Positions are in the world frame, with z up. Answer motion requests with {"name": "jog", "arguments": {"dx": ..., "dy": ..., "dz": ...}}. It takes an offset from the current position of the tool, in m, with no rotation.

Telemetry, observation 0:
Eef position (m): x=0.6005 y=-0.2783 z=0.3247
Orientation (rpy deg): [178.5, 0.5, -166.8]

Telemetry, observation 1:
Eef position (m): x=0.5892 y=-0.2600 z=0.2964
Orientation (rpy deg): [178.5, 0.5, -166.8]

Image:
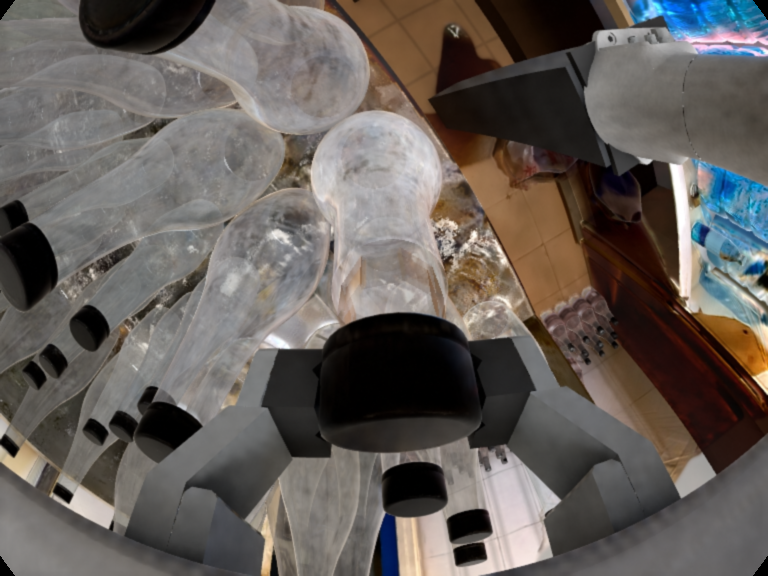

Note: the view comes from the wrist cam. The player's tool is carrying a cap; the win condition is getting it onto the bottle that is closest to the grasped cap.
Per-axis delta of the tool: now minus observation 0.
x=-0.0113 y=0.0183 z=-0.0283

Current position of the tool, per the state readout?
x=0.5892 y=-0.2600 z=0.2964

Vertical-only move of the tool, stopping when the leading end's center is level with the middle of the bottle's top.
{"name": "jog", "arguments": {"dx": 0.0000, "dy": 0.0000, "dz": -0.0066}}
